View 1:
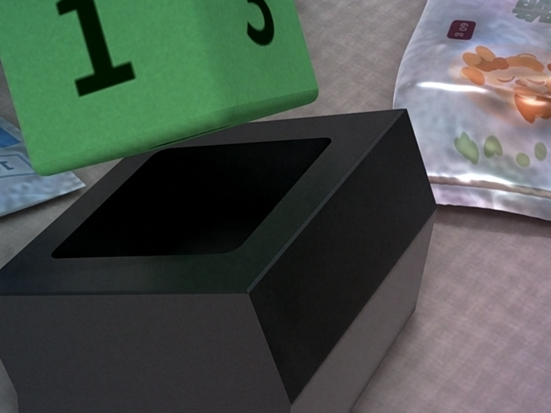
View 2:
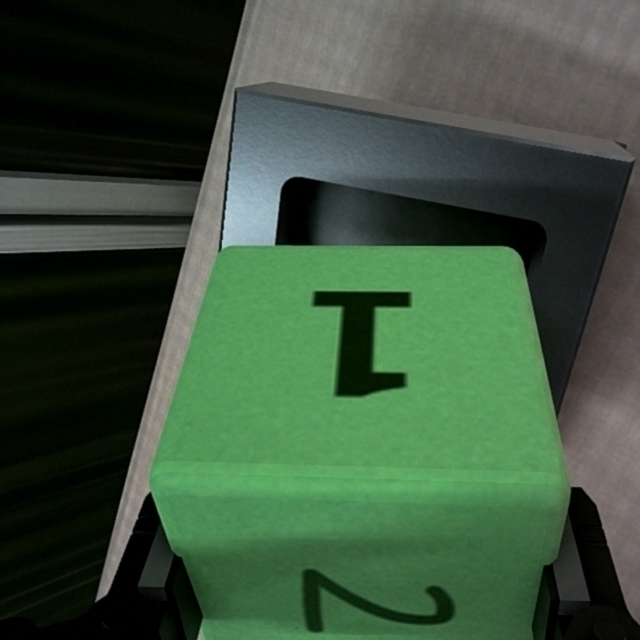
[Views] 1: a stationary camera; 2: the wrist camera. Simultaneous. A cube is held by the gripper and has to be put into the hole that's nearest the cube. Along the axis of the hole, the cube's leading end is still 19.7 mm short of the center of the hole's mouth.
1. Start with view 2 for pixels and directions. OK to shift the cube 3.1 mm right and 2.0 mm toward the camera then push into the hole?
Not yet. Tilt the cube's back end 12° left and 18° toward the camera, pivoting on its leading end. Twist it 9° clockwise, as seen from its back end. Then make that move, and push it straight in.
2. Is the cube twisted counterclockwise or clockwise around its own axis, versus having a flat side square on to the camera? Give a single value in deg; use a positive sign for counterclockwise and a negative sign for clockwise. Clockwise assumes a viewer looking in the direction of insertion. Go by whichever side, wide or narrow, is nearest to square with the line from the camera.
2
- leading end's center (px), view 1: [182, 138]
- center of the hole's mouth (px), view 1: [192, 195]
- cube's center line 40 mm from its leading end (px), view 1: [148, 16]
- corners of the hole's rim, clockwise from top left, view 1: [40, 258], [159, 149], [341, 134], [233, 253]
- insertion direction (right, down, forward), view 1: [0.31, 0.86, 0.40]
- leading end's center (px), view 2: [371, 350]
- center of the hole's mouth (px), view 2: [393, 322]
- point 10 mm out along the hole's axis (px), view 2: [389, 334]
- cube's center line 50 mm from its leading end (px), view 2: [365, 509]
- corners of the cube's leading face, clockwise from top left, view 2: [220, 242], [527, 243], [496, 439], [251, 433]
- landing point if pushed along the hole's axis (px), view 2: [380, 325]
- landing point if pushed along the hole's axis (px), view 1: [203, 192]
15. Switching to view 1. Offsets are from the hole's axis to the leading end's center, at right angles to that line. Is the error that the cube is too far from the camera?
No
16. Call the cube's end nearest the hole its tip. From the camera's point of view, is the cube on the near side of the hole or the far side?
The near side.
